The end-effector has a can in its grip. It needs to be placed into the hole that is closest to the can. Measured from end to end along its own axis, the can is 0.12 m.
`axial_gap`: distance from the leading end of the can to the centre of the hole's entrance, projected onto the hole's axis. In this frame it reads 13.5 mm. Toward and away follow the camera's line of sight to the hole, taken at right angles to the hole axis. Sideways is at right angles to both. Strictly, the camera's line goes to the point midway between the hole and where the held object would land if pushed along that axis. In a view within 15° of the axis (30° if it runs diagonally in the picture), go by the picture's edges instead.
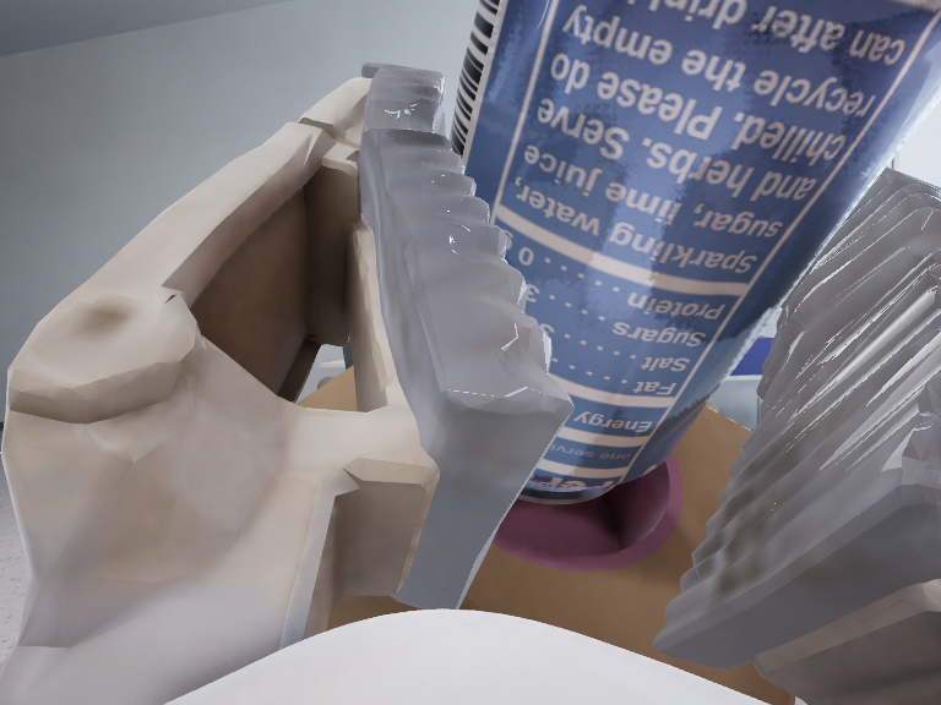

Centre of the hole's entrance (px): (548, 440)
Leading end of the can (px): (527, 411)
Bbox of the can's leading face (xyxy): [420, 341, 631, 506]
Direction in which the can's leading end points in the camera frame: [-0.23, 0.75, 0.62]
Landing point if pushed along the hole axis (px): (513, 446)
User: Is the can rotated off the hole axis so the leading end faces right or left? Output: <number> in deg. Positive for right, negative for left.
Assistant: -1
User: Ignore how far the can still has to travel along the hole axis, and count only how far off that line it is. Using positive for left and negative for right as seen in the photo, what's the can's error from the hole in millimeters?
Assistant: +7.9 mm
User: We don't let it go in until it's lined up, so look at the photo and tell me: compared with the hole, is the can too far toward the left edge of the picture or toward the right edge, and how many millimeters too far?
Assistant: Toward the left edge, 7.9 mm
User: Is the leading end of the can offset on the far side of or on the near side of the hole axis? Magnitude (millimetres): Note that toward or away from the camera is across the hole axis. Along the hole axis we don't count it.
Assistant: 7.8 mm to the near side
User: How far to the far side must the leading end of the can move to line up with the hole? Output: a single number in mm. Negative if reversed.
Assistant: +7.8
